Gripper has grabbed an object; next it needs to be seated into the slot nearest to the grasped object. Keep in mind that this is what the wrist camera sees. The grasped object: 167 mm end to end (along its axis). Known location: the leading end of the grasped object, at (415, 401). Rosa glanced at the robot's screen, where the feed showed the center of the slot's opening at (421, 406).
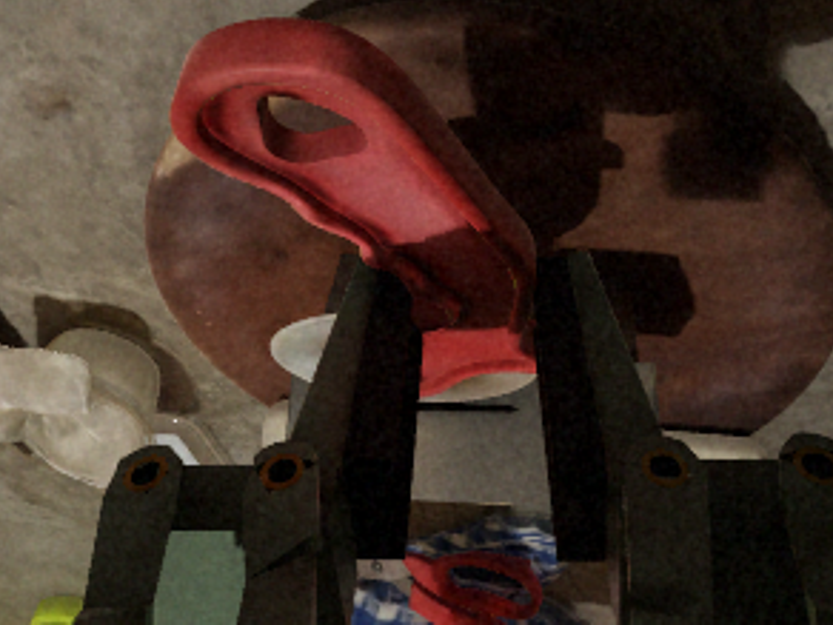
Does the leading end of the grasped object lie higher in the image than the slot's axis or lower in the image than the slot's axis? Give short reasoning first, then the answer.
Leading end at (415, 401), slot at (421, 406)
Gap along the axis ≈ 4.3 mm
Pushed straight in, it lands at (416, 401)
Its miss has a component of 4.9 px toward the top of the picture
Scale that way ≈ 3.57 px/mm
Offset = 4.9 / 3.57 = 1.4 mm
=> higher

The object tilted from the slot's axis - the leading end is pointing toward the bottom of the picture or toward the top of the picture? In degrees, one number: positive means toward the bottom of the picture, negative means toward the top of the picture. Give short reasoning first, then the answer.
Leading end at (415, 401)
50 mm back along its center line: (398, 345)
If it were straight, that would be at (397, 401)
The difference has a component of 56.3 px toward the top of the picture
At about 4.39 px/mm, that's 56.3 / 4.39 = 12.8 mm
Its tail end leans asin(12.8 / 50) = 15° that way, so its leading end points toward the bottom of the picture
=> 15
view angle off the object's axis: 16°
